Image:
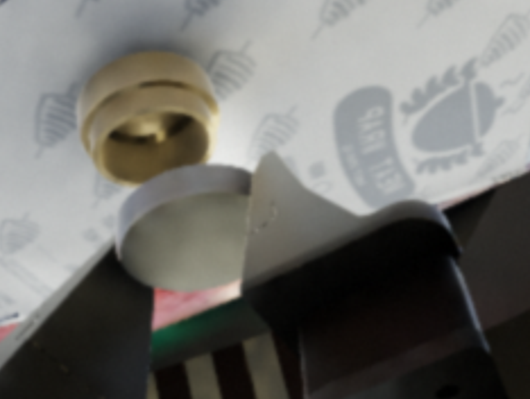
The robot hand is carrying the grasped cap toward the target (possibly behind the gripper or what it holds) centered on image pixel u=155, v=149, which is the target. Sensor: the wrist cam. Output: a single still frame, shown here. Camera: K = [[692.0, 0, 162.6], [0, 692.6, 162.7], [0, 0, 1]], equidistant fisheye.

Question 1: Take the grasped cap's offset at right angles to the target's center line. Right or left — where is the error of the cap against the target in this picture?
Right

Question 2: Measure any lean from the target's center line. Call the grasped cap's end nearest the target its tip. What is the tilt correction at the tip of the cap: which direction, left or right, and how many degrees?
Left, 2°

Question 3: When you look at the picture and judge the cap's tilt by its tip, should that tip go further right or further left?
The tip should go further left.

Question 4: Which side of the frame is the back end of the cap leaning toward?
Left

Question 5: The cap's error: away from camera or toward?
Toward the camera.

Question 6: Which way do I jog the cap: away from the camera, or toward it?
away

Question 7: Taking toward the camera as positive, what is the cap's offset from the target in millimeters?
3.8 mm

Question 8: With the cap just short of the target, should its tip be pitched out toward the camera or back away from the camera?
Out toward the camera

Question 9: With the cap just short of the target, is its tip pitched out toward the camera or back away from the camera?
Back away from the camera
